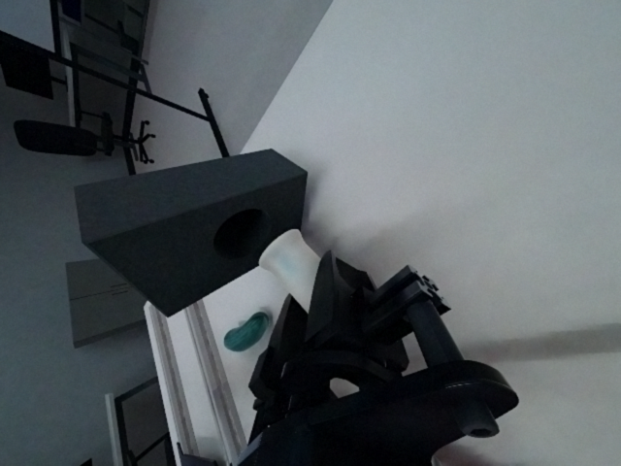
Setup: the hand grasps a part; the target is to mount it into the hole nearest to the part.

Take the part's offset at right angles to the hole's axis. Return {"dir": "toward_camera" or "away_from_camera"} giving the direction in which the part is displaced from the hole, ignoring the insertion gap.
{"dir": "away_from_camera"}
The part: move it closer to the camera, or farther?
Closer
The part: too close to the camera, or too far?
Too far
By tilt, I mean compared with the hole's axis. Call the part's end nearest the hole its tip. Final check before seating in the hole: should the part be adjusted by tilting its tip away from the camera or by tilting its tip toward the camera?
It should be adjusted by tilting its tip 13° away from the camera.
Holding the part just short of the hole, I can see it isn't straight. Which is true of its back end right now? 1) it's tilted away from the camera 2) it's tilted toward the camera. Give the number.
1
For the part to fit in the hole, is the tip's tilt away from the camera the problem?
No
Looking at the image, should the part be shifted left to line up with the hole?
Yes
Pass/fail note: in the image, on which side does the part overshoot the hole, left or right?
Right
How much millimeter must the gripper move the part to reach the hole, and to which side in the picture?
9.3 mm to the left
